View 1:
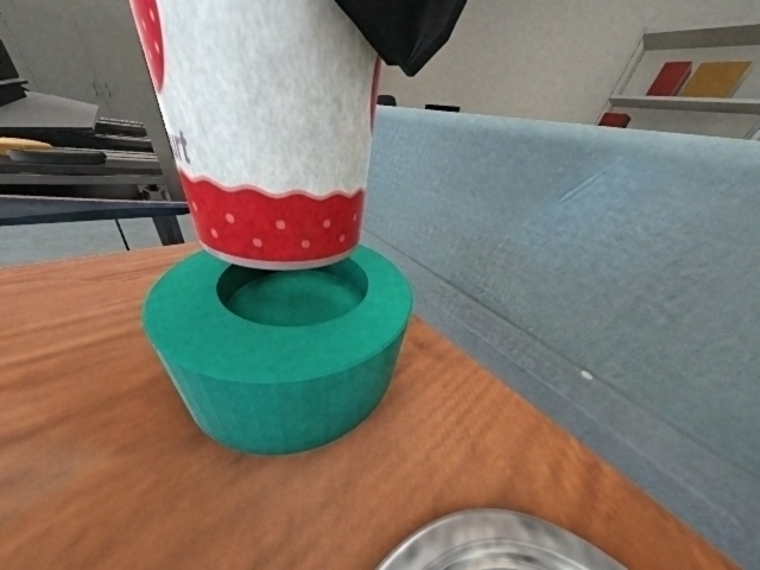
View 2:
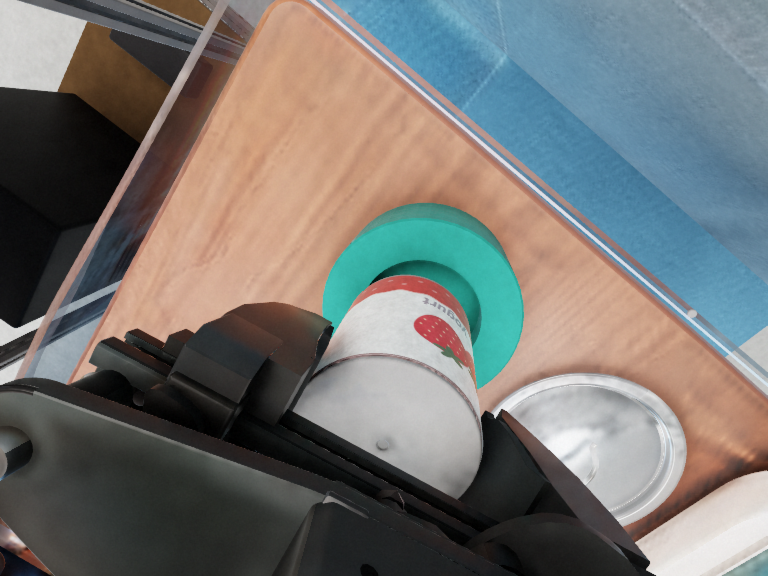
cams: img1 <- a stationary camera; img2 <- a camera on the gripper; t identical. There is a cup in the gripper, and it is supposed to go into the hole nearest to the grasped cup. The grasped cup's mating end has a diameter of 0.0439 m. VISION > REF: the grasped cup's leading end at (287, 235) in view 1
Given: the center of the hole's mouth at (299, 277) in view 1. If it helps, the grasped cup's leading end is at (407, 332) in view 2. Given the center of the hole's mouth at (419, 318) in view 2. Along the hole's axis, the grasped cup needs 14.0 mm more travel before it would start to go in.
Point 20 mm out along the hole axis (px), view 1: (297, 219)
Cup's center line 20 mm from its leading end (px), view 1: (283, 162)
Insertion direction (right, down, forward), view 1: [-0.15, 0.82, 0.55]
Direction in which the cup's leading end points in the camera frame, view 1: [-0.15, 0.83, 0.53]
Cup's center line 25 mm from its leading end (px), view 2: (399, 367)
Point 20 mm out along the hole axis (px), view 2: (416, 342)
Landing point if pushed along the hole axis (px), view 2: (410, 316)
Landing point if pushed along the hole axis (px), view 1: (290, 274)

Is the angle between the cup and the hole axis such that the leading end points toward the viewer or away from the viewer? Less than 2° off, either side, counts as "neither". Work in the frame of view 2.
neither

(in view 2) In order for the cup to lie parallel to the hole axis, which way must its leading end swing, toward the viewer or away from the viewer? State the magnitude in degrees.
1° toward

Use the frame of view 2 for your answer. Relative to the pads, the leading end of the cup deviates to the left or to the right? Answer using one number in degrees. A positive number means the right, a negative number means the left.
0

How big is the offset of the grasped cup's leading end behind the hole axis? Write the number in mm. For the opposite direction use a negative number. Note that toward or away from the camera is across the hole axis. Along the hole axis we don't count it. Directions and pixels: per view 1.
+2.2

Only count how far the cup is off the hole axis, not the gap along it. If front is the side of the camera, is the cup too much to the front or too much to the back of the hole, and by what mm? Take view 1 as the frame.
Too much to the back, 2.2 mm.
